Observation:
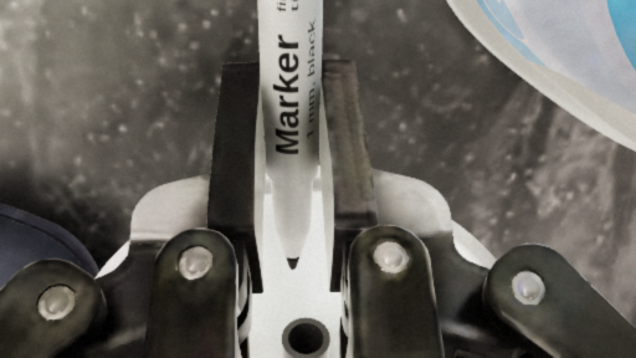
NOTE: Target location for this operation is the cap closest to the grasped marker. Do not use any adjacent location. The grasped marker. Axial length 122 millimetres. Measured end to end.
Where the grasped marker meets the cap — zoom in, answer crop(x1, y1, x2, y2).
crop(160, 108, 410, 358)
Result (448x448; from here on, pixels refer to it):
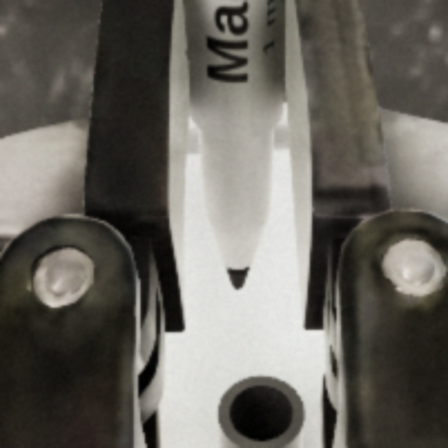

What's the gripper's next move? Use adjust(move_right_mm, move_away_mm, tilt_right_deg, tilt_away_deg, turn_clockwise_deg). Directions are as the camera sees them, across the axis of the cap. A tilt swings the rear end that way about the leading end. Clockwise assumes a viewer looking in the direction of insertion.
adjust(3.6, -1.9, 1, 1, 0)
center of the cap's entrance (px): (261,413)
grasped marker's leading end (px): (238,287)
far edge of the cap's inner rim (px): (261,385)
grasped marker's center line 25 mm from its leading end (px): (236,163)
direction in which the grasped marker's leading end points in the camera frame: [-0.02, 0.68, 0.74]
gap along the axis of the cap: 28 mm
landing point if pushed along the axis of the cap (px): (237,401)
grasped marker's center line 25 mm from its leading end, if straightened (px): (238,160)
